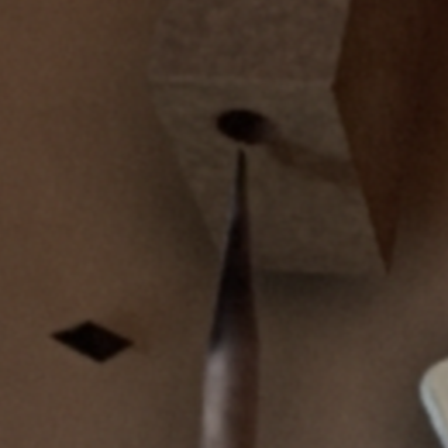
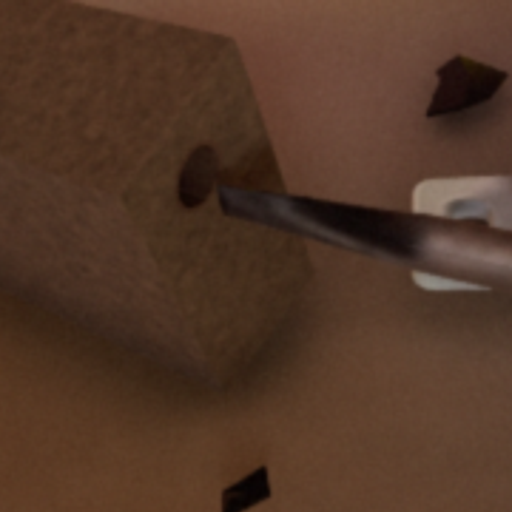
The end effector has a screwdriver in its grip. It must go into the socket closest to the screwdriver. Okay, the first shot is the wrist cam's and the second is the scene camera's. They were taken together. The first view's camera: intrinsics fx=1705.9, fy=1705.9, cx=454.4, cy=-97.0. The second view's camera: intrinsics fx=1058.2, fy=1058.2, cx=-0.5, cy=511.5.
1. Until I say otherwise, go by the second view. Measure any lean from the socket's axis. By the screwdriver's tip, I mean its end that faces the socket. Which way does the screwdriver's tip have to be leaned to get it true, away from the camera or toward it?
Away

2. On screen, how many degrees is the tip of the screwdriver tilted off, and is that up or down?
6°, down

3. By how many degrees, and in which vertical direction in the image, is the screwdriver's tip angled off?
6° down

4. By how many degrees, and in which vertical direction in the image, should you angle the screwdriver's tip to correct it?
6° up

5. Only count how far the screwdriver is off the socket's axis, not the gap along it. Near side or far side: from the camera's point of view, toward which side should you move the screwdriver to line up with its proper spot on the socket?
Near side

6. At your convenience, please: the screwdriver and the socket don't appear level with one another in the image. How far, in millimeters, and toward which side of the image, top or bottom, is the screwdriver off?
Toward the bottom, 1.3 mm

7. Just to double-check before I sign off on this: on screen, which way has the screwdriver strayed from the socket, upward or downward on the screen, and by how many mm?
Downward, 1.3 mm
